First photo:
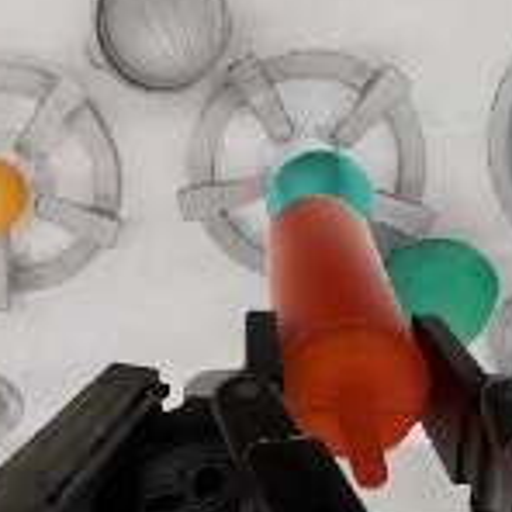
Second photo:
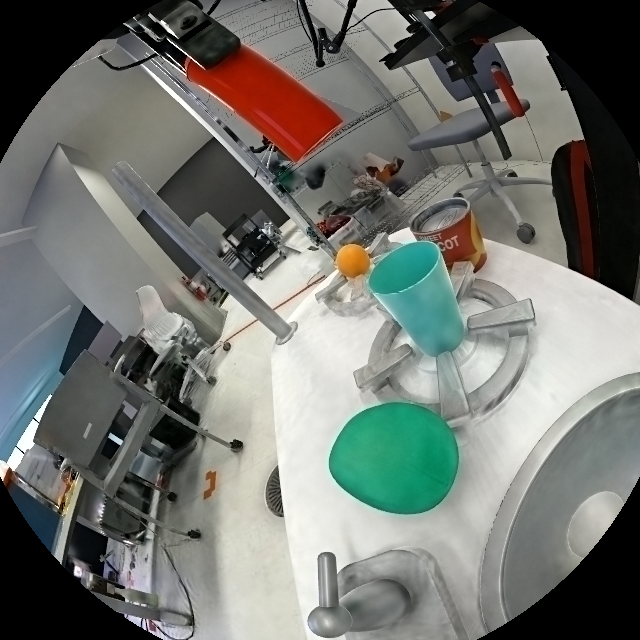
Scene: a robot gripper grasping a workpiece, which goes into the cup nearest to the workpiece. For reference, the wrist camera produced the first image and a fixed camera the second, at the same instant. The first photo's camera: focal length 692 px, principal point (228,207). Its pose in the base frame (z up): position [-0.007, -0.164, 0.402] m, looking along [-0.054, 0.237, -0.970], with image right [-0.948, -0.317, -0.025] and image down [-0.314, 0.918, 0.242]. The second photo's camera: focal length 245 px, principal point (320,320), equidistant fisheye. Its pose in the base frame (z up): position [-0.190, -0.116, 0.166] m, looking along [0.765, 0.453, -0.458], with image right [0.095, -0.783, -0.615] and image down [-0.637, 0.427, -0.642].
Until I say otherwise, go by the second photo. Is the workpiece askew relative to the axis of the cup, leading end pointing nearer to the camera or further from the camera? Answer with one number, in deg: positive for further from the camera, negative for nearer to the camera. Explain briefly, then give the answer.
If it were straight, the workpiece would be seen about 95° from end-on
It's seen about 93° from end-on
Its rear end leans 95 - 93 = 2° nearer to the camera, so its leading end points further from the camera
=> 2
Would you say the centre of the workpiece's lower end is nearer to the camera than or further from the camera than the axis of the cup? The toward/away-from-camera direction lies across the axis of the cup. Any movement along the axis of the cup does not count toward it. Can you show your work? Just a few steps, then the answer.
The second photo: leading end at (320,142), cup at (402,265)
The first photo: leading end at (316,241), cup at (319,201)
Let g be the gap along the axis, d the offset away from the second photo's camera, and s the offset to the right in the second photo
s ≈ 2.8 mm
In the second photo it looks 77.0 mm out along the axis: 0.88 g + 0.48 d - 0.01 s = 77.0
In the first photo it looks -6.4 mm across the axis (right is positive): -0.77 d + 0.64 s = -6.4
Solving: g = 81.7 mm, d = 10.6 mm
=> further
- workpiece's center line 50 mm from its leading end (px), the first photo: (333,314)
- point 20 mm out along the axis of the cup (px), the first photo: (324,212)
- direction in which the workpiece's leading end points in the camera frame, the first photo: [0.03, -0.34, 0.94]
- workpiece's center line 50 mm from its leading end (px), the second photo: (253,86)
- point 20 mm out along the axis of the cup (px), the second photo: (385,238)
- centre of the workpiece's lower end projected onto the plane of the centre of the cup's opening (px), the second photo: (402,256)
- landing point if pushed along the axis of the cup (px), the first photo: (298,189)
